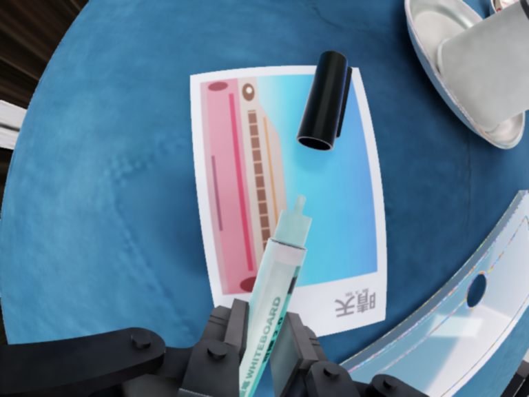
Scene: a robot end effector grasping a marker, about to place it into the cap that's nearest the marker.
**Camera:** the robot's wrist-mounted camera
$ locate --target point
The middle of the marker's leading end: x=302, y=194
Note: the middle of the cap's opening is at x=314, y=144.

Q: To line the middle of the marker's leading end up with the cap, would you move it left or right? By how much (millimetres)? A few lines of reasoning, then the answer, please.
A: Leading end at x=302, y=194, cap at x=314, y=144
Gap along the axis ≈ 22.1 mm
Pushed straight in, it lands at x=315, y=143
Its miss has a component of 1.0 px right
Scale that way ≈ 2.41 px/mm
Offset = 1.0 / 2.41 = 0.4 mm
Answer: Left, 0.4 mm
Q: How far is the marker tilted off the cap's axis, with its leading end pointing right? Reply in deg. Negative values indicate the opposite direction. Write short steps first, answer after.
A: Leading end at x=302, y=194
50 mm back along its center line: x=266, y=311
If it were straight, that would be at x=268, y=309
The difference has a component of 1.4 px left
At about 2.39 px/mm, that's 1.4 / 2.39 = 0.6 mm
Its back end leans asin(0.6 / 50) = 1° that way, so its leading end points right
Answer: 1
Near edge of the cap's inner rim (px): x=315, y=139
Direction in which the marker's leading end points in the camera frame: [0.29, -0.96, 0.06]
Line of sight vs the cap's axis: 73°
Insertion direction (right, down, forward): [0.27, -0.96, 0.02]
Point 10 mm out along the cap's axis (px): x=308, y=166
